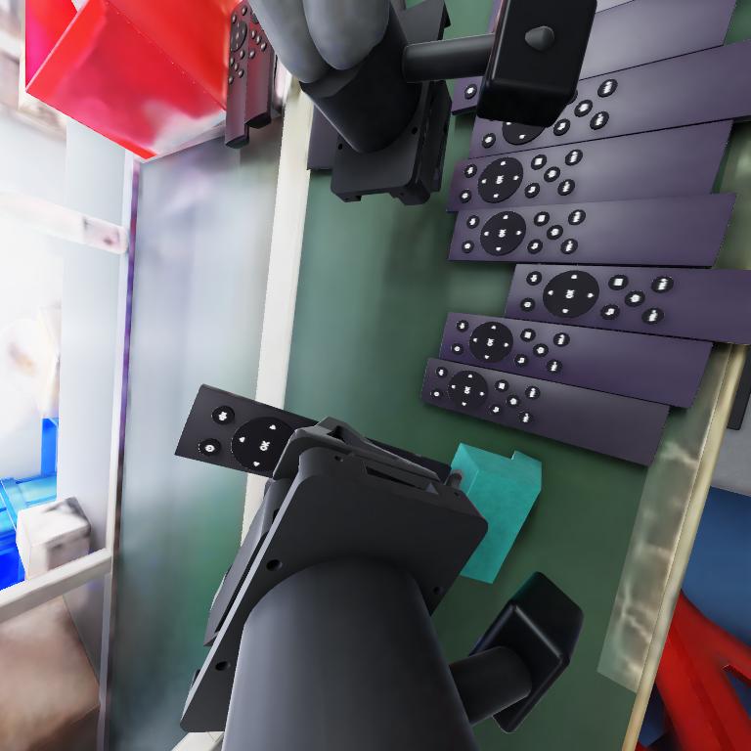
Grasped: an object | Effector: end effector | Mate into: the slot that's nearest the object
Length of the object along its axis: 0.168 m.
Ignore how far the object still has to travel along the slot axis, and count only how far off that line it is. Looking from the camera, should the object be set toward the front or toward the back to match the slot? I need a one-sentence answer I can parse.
It should be set toward the front.

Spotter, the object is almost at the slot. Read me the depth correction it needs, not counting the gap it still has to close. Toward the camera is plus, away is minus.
+4 mm

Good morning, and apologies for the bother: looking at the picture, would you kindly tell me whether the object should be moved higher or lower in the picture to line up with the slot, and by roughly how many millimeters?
Lower, by 6 mm

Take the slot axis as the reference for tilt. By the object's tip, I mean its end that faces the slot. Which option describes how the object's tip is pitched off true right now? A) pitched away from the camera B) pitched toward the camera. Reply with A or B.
A

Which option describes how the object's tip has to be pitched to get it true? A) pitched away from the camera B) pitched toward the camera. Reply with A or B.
B

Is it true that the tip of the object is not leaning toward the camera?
Yes
